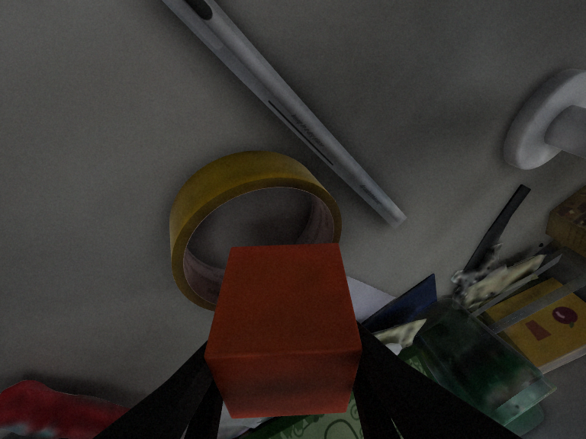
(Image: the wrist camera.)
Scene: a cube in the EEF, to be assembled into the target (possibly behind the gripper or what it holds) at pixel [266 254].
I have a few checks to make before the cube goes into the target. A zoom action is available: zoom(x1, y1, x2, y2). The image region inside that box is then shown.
zoom(90, 99, 430, 439)
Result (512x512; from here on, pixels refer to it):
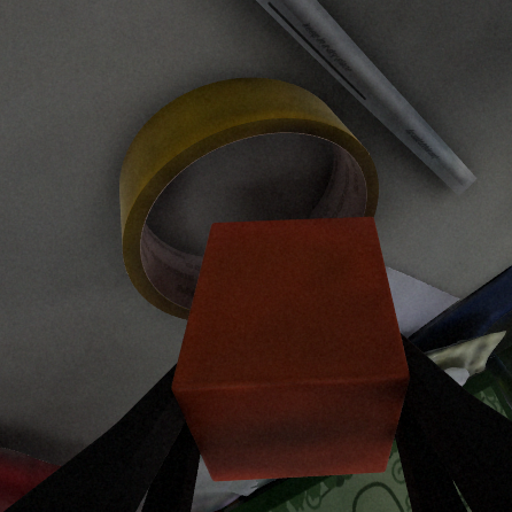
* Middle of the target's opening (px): [265, 234]
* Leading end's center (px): [295, 274]
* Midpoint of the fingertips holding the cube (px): [294, 356]
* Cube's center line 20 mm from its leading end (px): [296, 327]
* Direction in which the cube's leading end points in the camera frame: [-0.04, -0.59, 0.80]
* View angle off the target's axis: 45°
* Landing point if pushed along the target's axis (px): [284, 250]
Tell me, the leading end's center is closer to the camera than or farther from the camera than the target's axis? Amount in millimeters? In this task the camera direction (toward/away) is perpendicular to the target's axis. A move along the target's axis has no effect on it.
11.6 mm farther
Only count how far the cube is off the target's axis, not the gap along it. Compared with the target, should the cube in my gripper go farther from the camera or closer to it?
It should go closer to the camera.
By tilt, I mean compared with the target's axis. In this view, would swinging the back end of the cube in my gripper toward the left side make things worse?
Yes
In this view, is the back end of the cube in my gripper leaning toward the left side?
Yes
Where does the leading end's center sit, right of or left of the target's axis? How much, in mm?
3.5 mm right
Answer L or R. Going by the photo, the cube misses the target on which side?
R
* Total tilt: 19°
